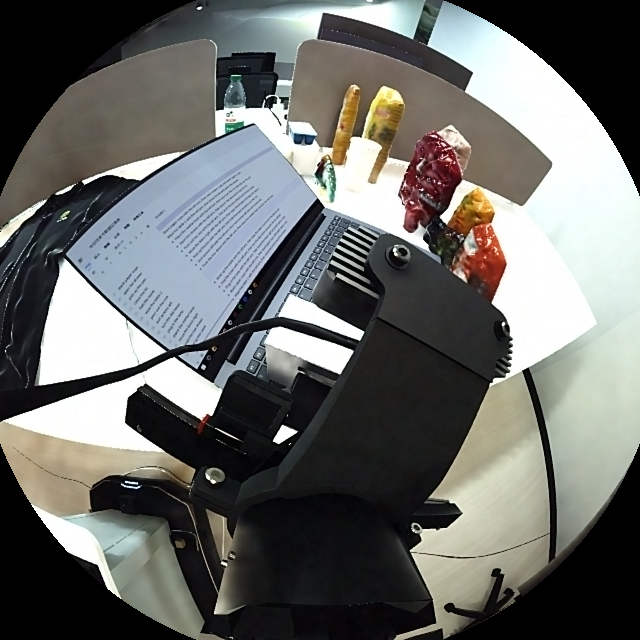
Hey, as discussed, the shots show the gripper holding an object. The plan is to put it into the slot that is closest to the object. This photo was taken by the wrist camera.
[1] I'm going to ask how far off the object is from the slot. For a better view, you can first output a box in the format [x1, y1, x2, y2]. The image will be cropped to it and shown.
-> [260, 350, 380, 470]
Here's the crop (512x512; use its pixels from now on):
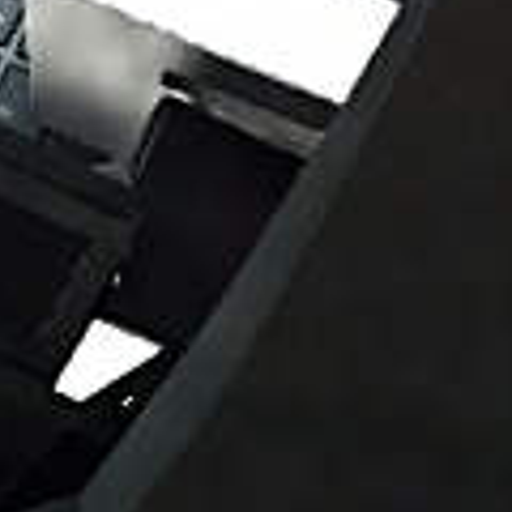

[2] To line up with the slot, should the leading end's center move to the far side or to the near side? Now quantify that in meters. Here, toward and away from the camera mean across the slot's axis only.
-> Unclear from this view: probably between 0.011 m to the near side and 0.000 m. I'd look again from closer, or from another side.

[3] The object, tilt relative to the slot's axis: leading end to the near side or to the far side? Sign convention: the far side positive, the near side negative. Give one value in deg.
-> 7

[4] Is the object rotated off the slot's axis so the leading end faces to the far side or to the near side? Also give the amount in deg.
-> 7° to the far side

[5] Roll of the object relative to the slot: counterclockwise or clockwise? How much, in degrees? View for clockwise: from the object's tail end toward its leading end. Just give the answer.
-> 9° clockwise

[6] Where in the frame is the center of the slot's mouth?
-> [265, 119]

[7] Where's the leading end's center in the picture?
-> [255, 143]

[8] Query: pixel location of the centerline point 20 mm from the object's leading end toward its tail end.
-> [217, 244]

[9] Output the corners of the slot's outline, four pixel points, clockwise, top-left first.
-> [164, 68], [375, 153], [359, 165], [159, 84]

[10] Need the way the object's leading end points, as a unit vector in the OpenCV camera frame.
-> [0.31, -0.73, 0.61]

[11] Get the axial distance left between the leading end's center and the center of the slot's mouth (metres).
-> 0.003

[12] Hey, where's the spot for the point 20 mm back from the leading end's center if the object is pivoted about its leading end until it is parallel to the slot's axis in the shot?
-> [215, 247]

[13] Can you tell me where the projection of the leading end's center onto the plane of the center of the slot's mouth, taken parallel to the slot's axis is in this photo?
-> [262, 126]

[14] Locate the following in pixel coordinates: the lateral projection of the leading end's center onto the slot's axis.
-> [258, 137]
